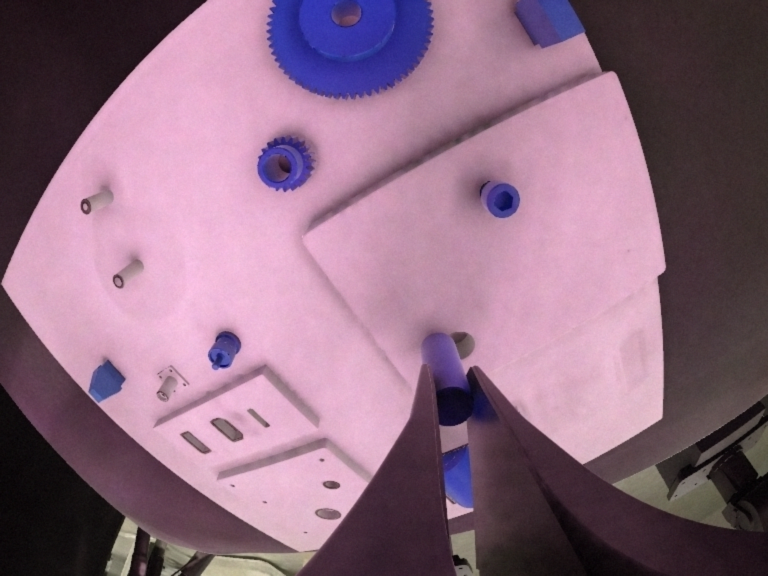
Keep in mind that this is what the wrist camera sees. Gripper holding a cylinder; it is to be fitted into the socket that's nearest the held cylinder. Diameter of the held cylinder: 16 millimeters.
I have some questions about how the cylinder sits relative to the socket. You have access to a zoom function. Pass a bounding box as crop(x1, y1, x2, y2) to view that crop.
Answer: crop(350, 310, 530, 490)
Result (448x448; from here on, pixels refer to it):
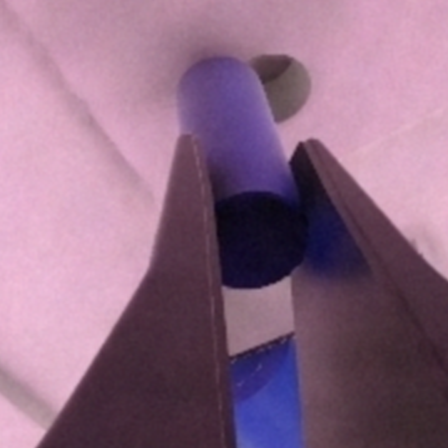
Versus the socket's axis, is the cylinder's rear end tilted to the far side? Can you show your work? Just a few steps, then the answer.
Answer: Leading end at (218, 95)
30 mm back along its center line: (237, 175)
If it were straight, that would be at (245, 209)
The difference has a component of 31.6 px to the near side
At about 4.64 px/mm, that's 31.6 / 4.64 = 6.8 mm
Its rear end leans asin(6.8 / 30) = 13° that way, so its leading end points to the far side
Answer: No
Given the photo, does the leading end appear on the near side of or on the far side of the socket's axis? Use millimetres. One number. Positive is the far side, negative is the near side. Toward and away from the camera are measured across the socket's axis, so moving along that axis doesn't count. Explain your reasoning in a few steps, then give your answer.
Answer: Leading end at (218, 95), socket at (267, 91)
Gap along the axis ≈ 4.9 mm
Pushed straight in, it lands at (215, 80)
Its miss has a component of 25.6 px to the near side
Scale that way ≈ 4.21 px/mm
Offset = 25.6 / 4.21 = 6.1 mm
Answer: -6.1
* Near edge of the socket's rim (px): (258, 56)
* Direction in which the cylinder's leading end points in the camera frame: [0.05, -0.24, 0.97]
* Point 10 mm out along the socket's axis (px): (277, 124)
